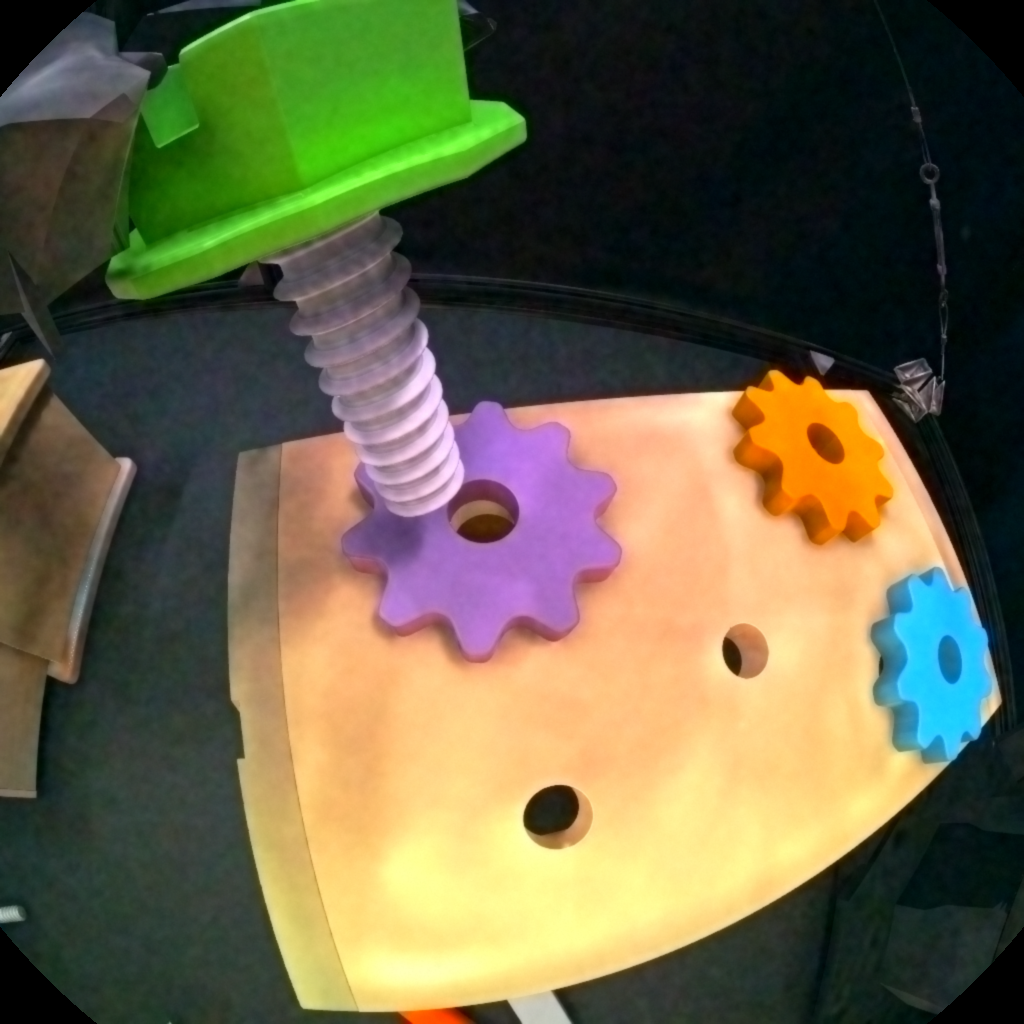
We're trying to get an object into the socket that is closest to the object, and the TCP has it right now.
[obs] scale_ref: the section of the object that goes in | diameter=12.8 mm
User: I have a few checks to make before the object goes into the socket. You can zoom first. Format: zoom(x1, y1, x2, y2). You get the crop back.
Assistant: zoom(170, 170, 720, 720)
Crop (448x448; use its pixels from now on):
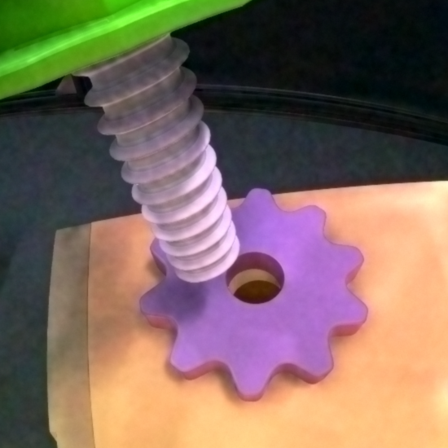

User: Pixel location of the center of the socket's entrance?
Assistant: (255, 276)

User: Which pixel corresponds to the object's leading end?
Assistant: (204, 261)

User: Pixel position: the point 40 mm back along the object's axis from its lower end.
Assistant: (122, 58)

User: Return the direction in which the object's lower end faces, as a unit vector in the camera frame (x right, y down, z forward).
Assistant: [0.07, 0.50, 0.86]

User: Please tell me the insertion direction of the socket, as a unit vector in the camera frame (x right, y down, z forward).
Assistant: [-0.08, 0.46, 0.88]

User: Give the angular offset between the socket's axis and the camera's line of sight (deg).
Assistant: 28 degrees

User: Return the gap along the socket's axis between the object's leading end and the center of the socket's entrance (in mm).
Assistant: 16.4 mm

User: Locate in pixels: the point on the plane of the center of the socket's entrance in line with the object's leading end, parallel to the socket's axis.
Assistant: (211, 299)

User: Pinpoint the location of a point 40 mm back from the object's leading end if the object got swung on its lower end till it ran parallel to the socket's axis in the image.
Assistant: (173, 58)

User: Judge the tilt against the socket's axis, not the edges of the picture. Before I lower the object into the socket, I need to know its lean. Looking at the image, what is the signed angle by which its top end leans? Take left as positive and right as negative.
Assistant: 8°

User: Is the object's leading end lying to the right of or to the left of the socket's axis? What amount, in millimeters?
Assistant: left, 10.1 mm

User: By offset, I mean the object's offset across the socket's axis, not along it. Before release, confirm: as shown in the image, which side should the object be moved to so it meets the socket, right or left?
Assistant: Right

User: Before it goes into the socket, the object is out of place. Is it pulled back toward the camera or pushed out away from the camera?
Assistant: Pulled back

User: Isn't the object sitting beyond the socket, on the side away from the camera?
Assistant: No

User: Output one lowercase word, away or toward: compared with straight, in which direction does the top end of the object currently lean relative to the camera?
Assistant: away

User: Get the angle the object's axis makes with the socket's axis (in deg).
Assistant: 9 degrees
